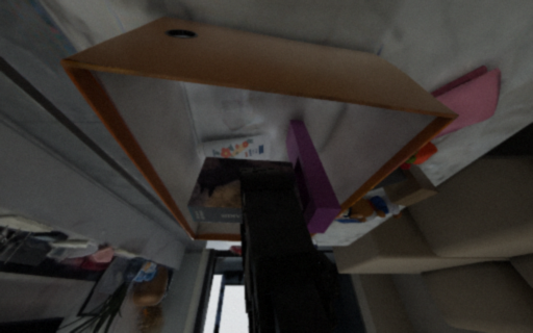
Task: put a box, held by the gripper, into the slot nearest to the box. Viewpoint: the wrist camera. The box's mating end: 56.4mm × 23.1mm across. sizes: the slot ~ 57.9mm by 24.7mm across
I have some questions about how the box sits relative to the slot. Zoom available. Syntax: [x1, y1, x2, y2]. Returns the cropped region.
[160, 100, 350, 290]
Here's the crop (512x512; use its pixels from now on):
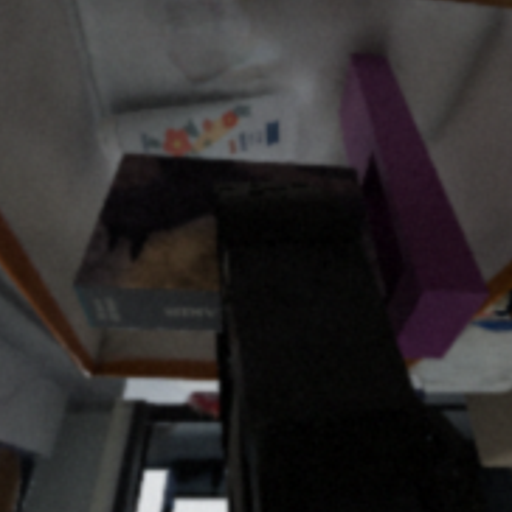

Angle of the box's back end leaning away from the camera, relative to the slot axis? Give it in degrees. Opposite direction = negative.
-1

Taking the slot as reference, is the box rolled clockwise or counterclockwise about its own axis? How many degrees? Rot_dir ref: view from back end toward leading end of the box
Clockwise, 2°

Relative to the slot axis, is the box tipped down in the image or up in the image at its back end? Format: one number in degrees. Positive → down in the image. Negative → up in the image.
1

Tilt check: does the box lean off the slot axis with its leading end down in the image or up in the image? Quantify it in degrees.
Up, 1°

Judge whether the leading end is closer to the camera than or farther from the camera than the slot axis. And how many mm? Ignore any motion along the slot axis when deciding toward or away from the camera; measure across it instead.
Unclear from this view: somewhere between 7.0 mm closer and 8.0 mm farther. A closer look or another angle would help.

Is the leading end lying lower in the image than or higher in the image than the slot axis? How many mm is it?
Lower, 7.1 mm
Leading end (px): [362, 243]
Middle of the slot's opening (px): [377, 224]
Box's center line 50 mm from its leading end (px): [217, 237]
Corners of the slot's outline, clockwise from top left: [372, 149], [405, 268], [383, 313], [358, 194]
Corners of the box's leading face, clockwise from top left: [356, 166], [387, 295], [368, 335], [344, 207]
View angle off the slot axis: 73°
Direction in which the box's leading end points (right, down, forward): [0.99, 0.06, 0.10]
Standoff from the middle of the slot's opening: 6.4 mm
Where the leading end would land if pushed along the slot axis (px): [380, 244]
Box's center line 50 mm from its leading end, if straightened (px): [218, 234]
